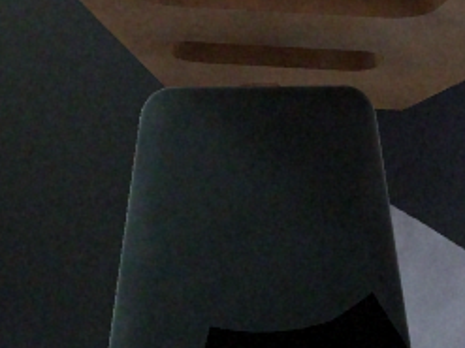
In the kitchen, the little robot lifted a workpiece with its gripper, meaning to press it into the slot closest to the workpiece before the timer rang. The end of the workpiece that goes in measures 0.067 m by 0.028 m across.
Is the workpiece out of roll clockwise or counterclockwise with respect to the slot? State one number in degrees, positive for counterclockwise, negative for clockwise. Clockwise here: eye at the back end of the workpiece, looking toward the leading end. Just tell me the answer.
0.8
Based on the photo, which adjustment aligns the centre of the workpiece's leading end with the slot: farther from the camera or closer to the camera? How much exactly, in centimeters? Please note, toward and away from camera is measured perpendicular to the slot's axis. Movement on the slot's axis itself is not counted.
Hard to tell from this view: probably between 0.5 cm farther and 1.6 cm farther. A closer look or another angle would help.
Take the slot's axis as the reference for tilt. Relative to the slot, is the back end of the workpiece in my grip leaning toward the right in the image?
Yes
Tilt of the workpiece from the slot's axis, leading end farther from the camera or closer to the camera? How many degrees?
16.3° farther
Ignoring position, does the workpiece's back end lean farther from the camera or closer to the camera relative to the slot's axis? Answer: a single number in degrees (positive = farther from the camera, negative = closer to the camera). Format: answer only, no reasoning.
-16.3
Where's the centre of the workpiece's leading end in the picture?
(258, 96)
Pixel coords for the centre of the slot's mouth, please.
(275, 57)
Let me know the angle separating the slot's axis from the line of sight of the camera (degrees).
77.0
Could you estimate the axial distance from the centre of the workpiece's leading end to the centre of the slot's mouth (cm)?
1.4
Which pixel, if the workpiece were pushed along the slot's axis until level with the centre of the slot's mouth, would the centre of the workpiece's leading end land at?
(260, 51)
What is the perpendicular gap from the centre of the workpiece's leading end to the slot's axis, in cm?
0.8
